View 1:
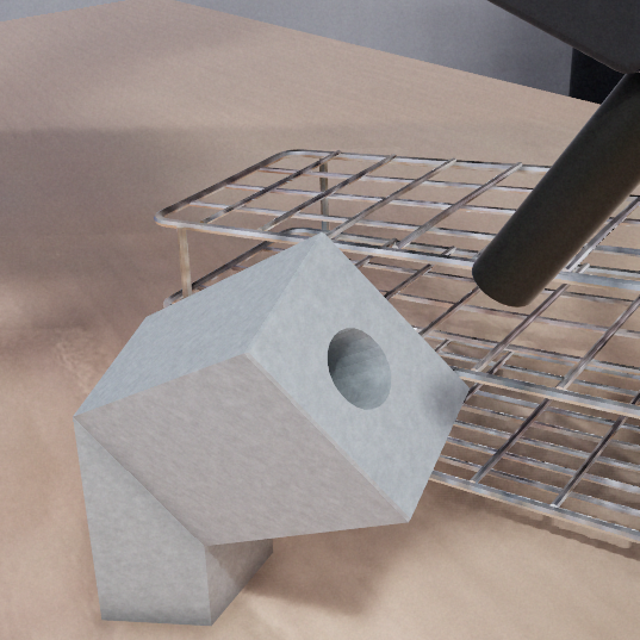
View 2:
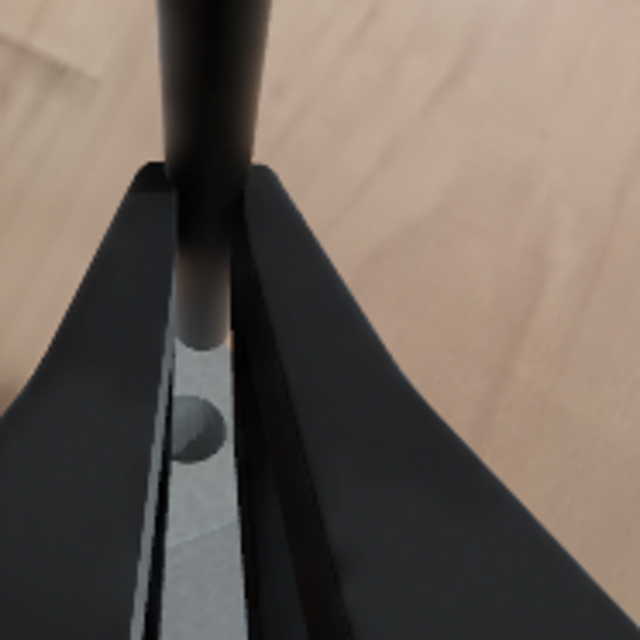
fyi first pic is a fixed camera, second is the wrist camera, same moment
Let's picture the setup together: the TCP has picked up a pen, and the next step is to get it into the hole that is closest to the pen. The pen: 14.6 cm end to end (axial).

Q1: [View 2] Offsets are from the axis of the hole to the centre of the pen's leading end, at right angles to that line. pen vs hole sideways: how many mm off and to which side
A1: 1.9 mm, right

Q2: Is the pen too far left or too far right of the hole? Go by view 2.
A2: right

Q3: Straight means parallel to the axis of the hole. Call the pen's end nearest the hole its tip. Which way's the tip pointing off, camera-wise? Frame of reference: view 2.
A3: Away from the camera.

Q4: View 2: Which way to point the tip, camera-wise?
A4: Toward the camera.

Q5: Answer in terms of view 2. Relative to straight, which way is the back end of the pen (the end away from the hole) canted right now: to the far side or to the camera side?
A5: Camera side

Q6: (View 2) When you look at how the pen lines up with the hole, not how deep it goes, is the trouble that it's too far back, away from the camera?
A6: No

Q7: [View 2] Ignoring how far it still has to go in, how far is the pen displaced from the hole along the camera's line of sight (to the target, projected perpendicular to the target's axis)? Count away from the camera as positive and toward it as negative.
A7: -4.8 mm

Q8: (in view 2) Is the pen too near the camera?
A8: Yes
